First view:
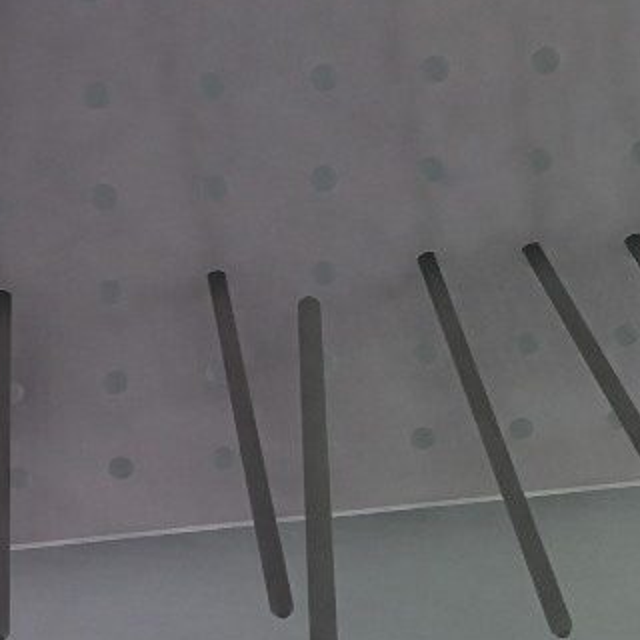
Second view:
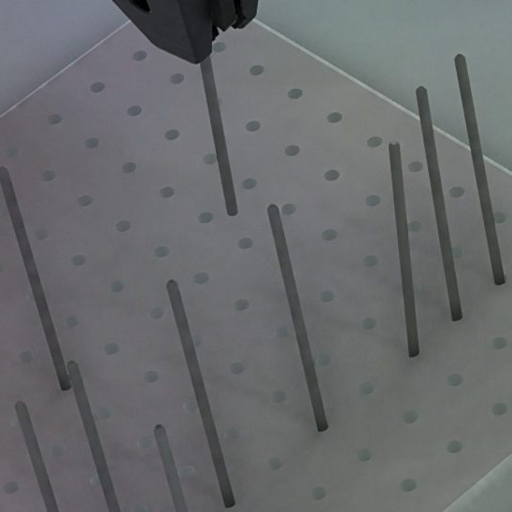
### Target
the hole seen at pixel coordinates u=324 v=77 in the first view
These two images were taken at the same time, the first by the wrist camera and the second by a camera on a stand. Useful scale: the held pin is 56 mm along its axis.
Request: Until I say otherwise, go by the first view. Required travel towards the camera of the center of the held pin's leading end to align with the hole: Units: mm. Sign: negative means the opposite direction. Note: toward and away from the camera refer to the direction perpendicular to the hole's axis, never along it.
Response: 1
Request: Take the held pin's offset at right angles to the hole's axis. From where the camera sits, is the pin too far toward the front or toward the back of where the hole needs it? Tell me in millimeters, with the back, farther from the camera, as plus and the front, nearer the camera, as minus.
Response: +1 mm
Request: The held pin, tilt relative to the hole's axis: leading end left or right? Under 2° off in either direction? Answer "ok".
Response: Right
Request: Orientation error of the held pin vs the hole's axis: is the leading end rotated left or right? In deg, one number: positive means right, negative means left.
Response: 10
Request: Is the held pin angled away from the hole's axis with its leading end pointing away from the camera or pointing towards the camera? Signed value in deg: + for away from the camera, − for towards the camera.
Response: -11
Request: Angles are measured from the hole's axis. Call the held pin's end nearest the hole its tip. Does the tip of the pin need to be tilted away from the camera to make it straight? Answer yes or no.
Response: yes
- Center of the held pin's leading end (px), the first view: (308, 300)
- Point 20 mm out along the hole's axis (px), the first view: (362, 177)
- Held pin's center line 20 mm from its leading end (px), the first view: (318, 512)
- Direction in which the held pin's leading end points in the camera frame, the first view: [-0.02, -0.68, 0.74]
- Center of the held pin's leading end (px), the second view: (232, 213)
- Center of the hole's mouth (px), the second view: (282, 332)
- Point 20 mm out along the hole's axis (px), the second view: (261, 241)
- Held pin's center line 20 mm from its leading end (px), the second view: (219, 139)
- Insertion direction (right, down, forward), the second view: [0.17, 0.69, 0.70]
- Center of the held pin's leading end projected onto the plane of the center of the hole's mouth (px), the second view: (268, 363)
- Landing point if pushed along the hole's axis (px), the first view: (256, 117)
